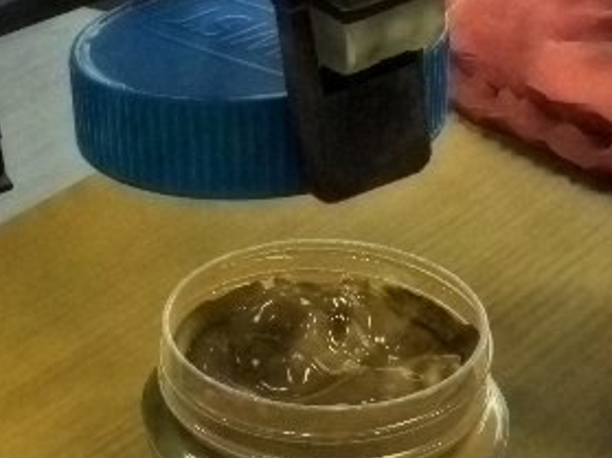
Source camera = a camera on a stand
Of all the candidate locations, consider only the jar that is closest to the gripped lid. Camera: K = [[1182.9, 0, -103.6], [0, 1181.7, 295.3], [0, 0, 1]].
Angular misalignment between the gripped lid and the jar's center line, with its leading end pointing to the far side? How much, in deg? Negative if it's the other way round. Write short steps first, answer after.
Leading end at [252, 118]
10 mm back along its center line: [251, 73]
If it were straight, that would be at [252, 73]
The difference has a component of 0.1 px to the far side
At about 1.95 px/mm, that's 0.1 / 1.95 = 0.1 mm
Its back end leans asin(0.1 / 10) = 1° that way, so its leading end points to the near side
=> -1
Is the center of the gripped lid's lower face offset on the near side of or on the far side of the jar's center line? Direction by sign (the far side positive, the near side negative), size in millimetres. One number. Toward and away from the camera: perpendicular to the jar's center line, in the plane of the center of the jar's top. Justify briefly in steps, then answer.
Leading end at [252, 118], jar at [318, 315]
Gap along the axis ≈ 37.6 mm
Pushed straight on, it lands at [254, 274]
Its miss has a component of 40.7 px to the far side
Scale that way ≈ 2.51 px/mm
Offset = 40.7 / 2.51 = 16.2 mm
=> 16.2
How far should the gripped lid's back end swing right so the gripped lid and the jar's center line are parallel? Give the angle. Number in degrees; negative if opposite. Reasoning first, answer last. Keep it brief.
Leading end at [252, 118]
10 mm back along its center line: [251, 73]
If it were straight, that would be at [252, 73]
The difference has a component of 0.9 px left
At about 5.19 px/mm, that's 0.9 / 5.19 = 0.2 mm
Its back end leans asin(0.2 / 10) = 1° that way, so its leading end points right
=> 1
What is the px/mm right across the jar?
5.1
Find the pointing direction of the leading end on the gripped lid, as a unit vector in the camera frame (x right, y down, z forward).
[0.18, 0.84, 0.51]
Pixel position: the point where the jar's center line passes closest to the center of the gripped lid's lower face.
[322, 151]
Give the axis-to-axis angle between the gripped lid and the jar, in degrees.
1°
